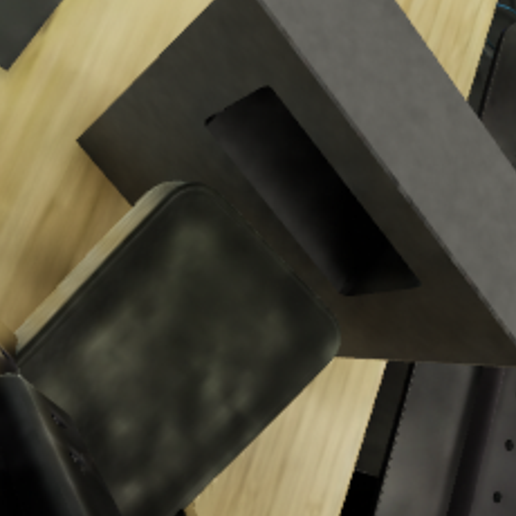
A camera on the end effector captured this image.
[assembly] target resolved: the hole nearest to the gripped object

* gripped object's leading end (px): (262, 247)
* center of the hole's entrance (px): (308, 201)
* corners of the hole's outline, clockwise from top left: (202, 122), (265, 79), (426, 289), (341, 296)
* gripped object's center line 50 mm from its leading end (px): (109, 404)
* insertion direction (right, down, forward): [0.66, -0.65, 0.36]
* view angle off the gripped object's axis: 79.9°
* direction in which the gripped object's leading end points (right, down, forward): [0.70, -0.71, 0.10]
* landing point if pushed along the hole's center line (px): (291, 217)
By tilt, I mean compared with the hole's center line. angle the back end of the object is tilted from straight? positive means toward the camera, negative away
-15.4°
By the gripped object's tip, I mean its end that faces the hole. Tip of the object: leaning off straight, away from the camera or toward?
Toward
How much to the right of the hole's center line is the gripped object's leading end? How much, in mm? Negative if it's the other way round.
-0.3
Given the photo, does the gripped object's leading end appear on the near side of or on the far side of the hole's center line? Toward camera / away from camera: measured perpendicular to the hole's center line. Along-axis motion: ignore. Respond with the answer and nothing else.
far side
